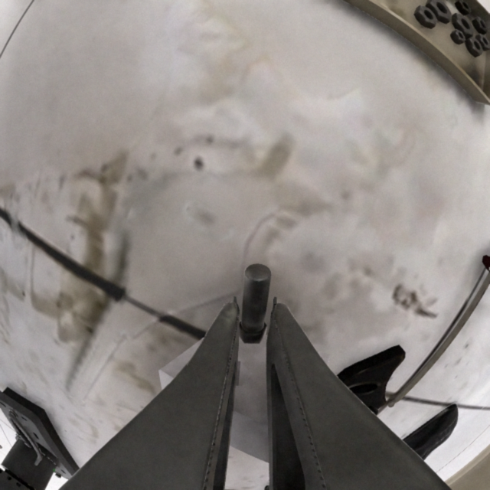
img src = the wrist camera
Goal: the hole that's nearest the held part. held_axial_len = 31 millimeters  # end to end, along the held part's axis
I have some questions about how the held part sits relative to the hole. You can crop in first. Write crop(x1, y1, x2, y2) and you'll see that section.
crop(100, 220, 320, 440)
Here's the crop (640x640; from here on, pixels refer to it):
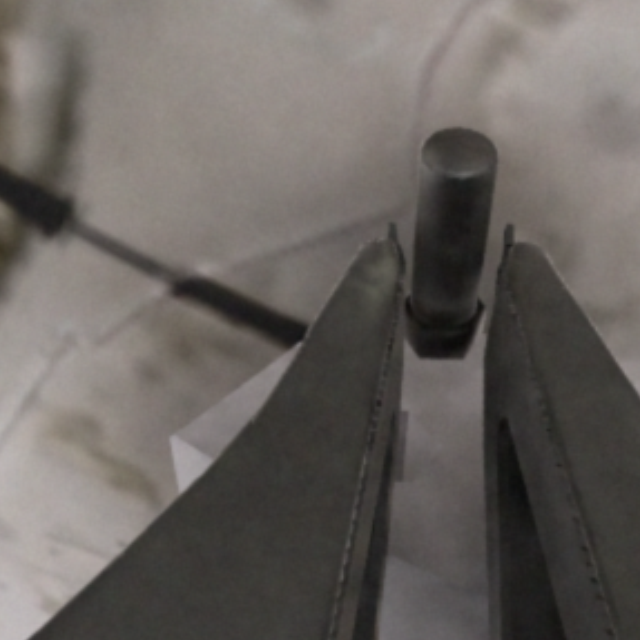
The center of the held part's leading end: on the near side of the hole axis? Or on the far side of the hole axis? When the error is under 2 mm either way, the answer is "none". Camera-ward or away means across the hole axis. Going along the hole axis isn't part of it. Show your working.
Leading end at (440,333), hole at (378,442)
Gap along the axis ≈ 16.8 mm
Pushed straight in, it lands at (429,425)
Its miss has a component of 21.6 px to the far side
Scale that way ≈ 4.67 px/mm
Offset = 21.6 / 4.67 = 4.6 mm
=> far side
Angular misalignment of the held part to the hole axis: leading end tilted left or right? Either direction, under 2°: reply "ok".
ok
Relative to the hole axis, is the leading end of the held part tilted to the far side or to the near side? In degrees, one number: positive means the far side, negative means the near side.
18
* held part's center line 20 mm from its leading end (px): (451,227)
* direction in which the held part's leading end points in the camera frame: [-0.05, 0.84, 0.54]
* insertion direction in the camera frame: [-0.07, 0.96, 0.25]
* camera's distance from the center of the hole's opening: 10.5 cm
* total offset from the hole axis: 8.3 mm
